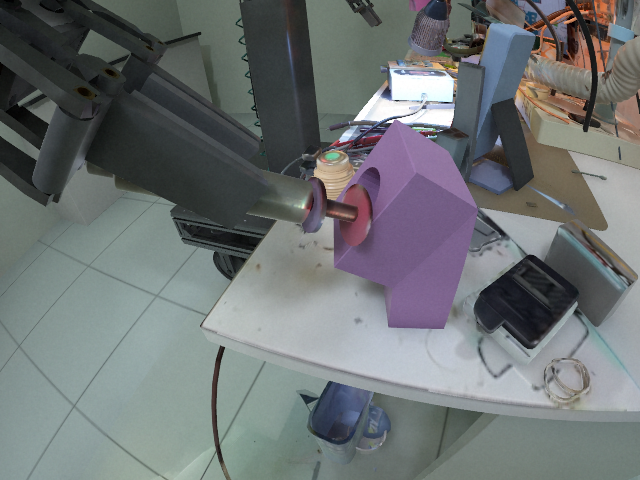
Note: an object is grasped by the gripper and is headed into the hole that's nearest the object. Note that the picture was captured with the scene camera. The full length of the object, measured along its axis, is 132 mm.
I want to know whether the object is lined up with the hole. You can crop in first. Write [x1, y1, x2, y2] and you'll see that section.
[220, 130, 390, 300]
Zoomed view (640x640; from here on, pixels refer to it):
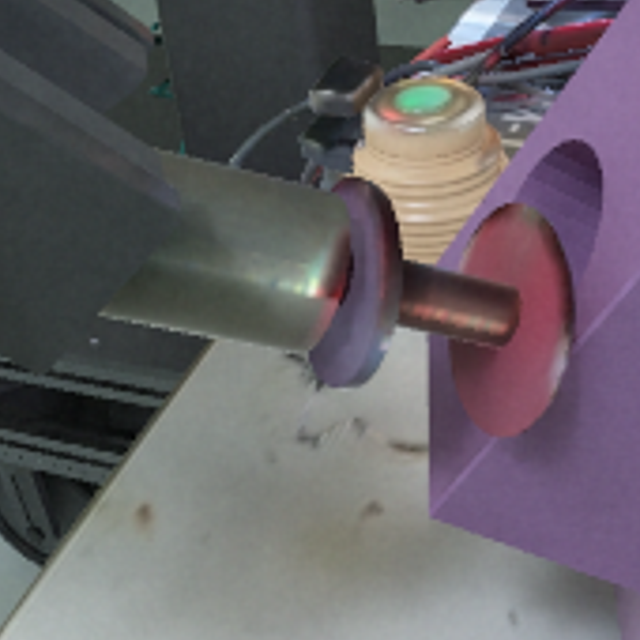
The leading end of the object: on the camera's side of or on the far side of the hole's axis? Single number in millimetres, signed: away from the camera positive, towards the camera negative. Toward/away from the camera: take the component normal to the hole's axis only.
-11
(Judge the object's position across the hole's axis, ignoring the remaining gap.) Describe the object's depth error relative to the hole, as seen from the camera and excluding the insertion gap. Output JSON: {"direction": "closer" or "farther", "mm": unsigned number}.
{"direction": "closer", "mm": 11}
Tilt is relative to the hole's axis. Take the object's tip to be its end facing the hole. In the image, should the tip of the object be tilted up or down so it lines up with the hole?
down
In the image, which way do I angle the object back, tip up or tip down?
Tip down
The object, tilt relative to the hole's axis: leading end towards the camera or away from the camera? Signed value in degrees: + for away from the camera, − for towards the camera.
8.1
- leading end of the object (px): [519, 320]
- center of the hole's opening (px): [543, 239]
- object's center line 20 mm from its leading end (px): [379, 287]
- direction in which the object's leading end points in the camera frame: [0.89, 0.16, 0.42]
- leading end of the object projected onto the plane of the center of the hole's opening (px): [538, 328]
